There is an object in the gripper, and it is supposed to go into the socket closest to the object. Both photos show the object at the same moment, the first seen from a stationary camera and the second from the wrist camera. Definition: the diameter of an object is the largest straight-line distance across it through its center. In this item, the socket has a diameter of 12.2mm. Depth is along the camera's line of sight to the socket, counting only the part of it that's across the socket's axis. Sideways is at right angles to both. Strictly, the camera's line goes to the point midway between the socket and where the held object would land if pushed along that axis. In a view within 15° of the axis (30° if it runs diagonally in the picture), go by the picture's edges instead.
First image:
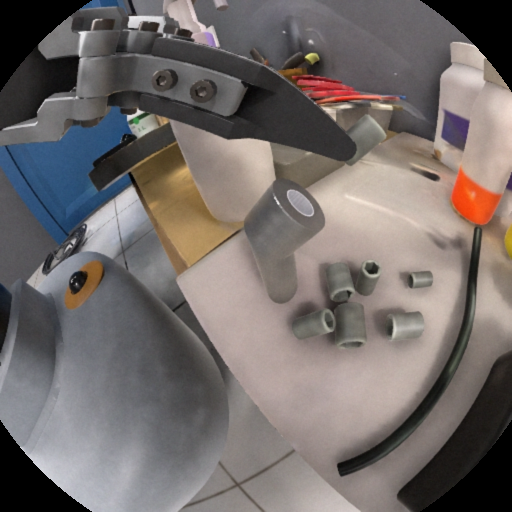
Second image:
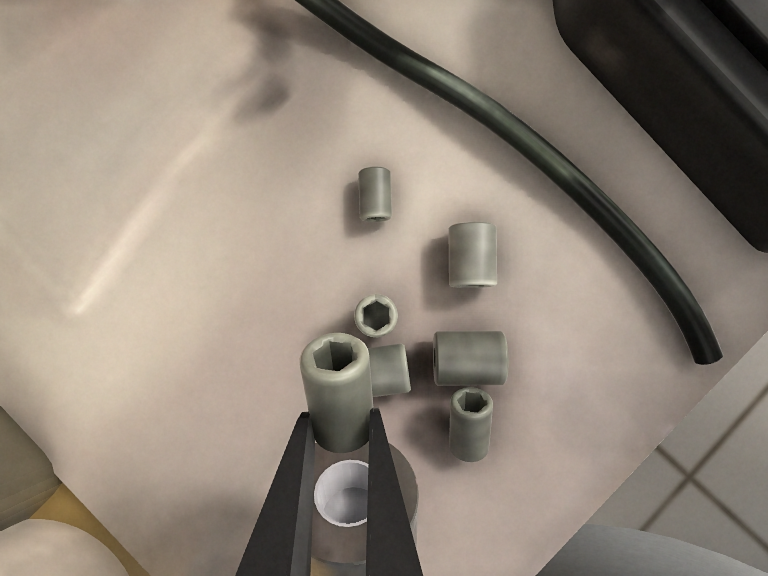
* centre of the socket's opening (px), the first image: [300, 202]
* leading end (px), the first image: [340, 156]
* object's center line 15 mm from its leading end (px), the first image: [373, 128]
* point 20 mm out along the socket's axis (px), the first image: [336, 167]
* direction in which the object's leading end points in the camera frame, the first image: [-0.59, 0.46, 0.67]
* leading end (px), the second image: [344, 429]
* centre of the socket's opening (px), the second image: [349, 491]
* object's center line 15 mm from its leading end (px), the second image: [334, 361]
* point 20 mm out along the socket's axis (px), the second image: [341, 432]
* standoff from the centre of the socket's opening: 24.2 mm
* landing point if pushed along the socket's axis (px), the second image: [353, 502]
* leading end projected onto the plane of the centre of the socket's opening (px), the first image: [296, 200]
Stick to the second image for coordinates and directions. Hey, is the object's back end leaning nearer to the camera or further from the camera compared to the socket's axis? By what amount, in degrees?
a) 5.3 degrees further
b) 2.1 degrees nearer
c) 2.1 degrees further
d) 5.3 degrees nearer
a
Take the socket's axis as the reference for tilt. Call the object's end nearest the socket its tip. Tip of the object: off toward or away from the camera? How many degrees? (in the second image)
Toward, 5.3°
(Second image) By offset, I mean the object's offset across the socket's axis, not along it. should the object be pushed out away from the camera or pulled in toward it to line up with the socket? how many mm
pushed out away from the camera, 2.3 mm
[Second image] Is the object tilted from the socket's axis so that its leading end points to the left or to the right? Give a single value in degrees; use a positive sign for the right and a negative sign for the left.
0.3
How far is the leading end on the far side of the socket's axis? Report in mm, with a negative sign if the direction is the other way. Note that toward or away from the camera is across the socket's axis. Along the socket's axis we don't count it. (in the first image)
-1.7
